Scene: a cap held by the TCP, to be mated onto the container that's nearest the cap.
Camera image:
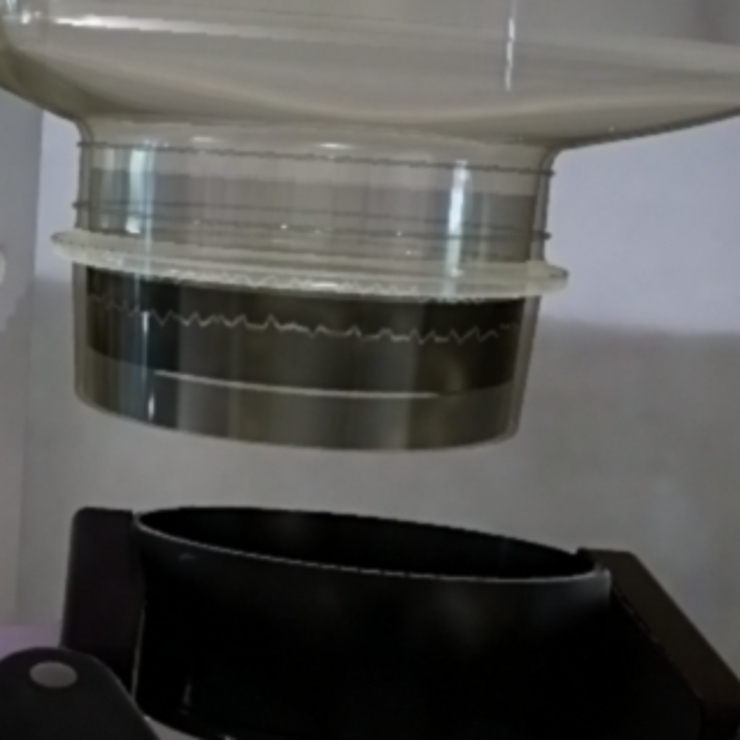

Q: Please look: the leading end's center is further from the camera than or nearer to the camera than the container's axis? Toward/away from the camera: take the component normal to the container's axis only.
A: further
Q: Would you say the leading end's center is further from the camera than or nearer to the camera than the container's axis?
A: further
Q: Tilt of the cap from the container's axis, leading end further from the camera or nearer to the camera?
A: further
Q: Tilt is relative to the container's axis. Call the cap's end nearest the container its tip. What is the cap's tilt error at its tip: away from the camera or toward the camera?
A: The tip is off by 8° away from the camera.
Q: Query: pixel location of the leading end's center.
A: x=360, y=538
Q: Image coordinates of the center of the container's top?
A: x=292, y=404
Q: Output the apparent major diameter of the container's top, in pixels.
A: 448 px
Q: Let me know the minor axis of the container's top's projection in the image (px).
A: 78 px
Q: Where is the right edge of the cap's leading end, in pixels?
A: x=606, y=563
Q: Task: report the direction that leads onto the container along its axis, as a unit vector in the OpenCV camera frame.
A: [0.06, -0.99, -0.09]
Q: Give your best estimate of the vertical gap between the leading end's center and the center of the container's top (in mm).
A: 16.0 mm
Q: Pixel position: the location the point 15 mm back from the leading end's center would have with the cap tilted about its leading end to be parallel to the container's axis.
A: x=350, y=663
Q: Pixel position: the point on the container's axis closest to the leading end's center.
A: x=282, y=544
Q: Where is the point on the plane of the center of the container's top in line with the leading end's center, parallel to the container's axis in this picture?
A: x=370, y=401
